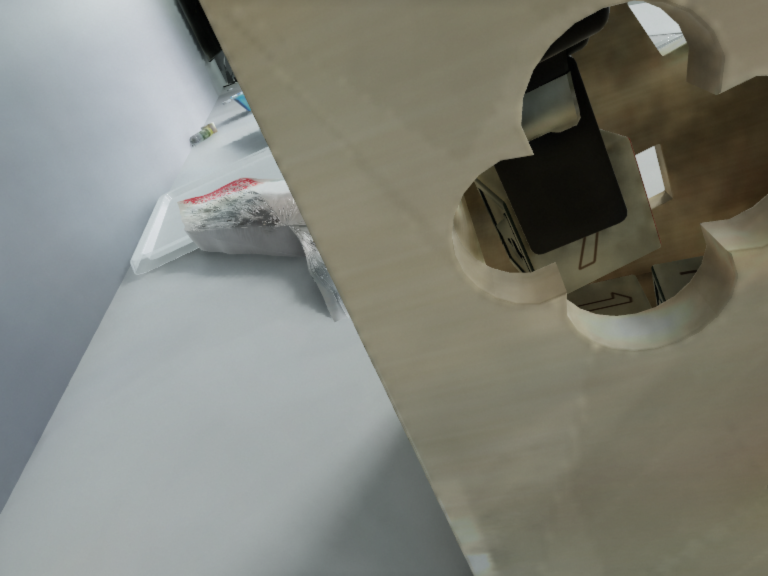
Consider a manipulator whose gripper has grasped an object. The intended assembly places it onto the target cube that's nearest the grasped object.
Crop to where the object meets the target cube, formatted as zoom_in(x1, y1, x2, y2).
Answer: zoom_in(450, 160, 740, 450)
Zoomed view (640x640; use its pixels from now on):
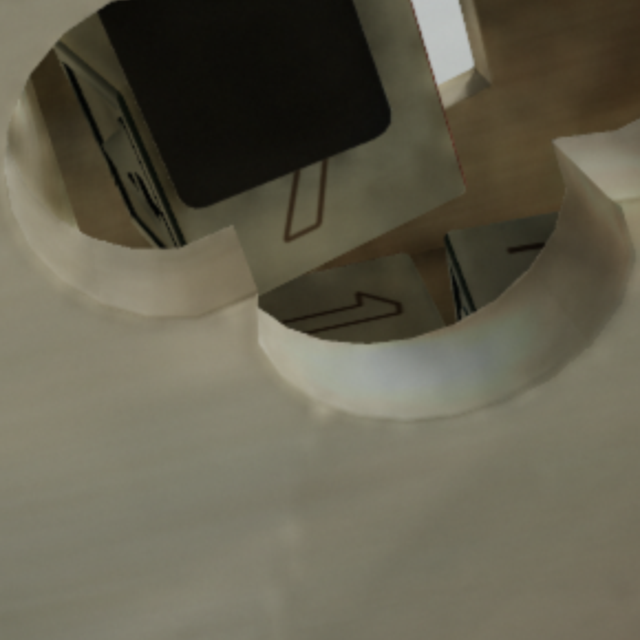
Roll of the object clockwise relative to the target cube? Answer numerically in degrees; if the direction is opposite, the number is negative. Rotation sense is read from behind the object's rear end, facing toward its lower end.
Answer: -16
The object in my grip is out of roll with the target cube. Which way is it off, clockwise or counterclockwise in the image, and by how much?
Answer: Counterclockwise, by 16°.
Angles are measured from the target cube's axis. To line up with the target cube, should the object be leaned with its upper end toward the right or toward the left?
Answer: Its upper end should be leaned toward the right.
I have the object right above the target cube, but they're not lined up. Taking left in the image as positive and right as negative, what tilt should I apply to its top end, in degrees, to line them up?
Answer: -7°
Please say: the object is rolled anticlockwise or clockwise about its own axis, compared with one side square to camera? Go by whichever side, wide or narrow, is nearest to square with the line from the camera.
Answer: Anticlockwise
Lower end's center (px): (284, 211)
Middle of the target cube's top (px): (314, 333)
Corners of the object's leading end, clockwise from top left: (132, 225), (343, 116), (473, 193), (215, 322)
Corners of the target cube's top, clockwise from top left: (186, 297), (408, 247), (477, 379), (209, 430)
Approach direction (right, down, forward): [0.36, 0.82, 0.44]
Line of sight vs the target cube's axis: 55°
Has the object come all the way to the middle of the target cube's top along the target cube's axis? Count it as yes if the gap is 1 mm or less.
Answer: No
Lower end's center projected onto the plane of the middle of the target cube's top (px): (312, 333)
